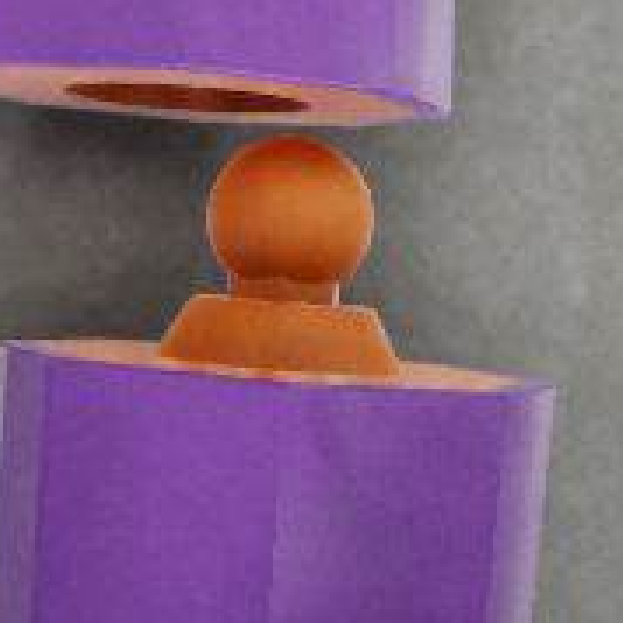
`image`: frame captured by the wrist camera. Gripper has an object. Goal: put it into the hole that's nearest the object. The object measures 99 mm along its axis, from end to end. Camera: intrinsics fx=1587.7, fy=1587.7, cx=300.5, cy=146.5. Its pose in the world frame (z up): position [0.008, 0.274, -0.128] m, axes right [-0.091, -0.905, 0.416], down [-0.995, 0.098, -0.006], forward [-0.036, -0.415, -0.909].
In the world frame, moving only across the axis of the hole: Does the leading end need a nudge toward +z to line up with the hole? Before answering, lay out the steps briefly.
Move to the right ≈ -7.5 mm, along [-0.17, -0.91, 0.38]
Move away from the viewer ≈ 4.7 mm, along [-0.09, -0.37, -0.93]
z: -7.5 × 0.38 + 4.7 × -0.93 = -7.2 mm
Answer: No
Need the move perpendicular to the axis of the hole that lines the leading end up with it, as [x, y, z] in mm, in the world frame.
[0.8, 5.1, -7.2]
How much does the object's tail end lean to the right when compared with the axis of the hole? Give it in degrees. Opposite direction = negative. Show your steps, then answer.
Leading end at (296, 135)
20 mm back along its center line: (272, 439)
If it were straight, that would be at (275, 438)
The difference has a component of 2.7 px to the left
At about 15.24 px/mm, that's 2.7 / 15.24 = 0.2 mm
Its tail end leans asin(0.2 / 20) = 1° that way, so its leading end points to the right
Answer: -1
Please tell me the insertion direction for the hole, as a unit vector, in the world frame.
[0.98, -0.19, -0.02]
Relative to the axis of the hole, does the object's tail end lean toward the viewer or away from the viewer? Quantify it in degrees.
1° toward
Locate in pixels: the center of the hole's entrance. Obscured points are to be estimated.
(188, 97)
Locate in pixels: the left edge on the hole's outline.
(67, 88)
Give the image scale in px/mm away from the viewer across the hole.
1.4
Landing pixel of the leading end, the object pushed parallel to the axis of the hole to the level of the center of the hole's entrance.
(299, 99)
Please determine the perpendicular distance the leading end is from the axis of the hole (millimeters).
8.9
